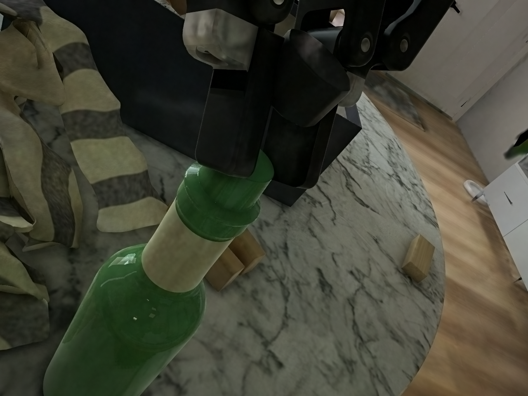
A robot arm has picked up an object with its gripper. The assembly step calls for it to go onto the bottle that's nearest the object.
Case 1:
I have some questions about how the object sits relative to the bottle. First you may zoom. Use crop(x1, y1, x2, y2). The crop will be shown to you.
crop(170, 40, 390, 260)
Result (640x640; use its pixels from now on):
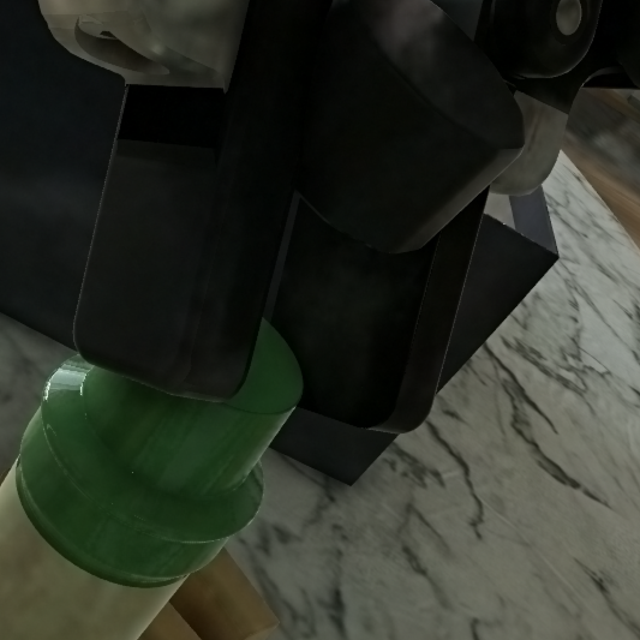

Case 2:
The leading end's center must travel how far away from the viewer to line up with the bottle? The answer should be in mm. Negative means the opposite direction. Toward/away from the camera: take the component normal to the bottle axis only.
-3.3

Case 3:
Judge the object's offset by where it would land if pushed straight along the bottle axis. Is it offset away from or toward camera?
Away

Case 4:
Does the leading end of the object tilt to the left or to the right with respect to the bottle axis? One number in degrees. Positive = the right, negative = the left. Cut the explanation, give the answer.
-8

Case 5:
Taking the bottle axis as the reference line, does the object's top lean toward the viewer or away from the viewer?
Toward

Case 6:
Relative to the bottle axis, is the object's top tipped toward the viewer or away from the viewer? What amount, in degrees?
Toward, 3°

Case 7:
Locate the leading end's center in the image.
[337, 166]

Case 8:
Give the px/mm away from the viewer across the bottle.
4.9

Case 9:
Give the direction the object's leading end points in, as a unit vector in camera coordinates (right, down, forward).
[-0.61, 0.54, 0.59]

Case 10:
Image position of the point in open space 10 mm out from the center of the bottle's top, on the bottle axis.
[272, 275]

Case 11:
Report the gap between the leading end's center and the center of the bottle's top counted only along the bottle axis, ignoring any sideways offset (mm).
22.2 mm

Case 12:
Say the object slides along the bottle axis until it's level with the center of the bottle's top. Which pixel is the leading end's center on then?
[226, 326]
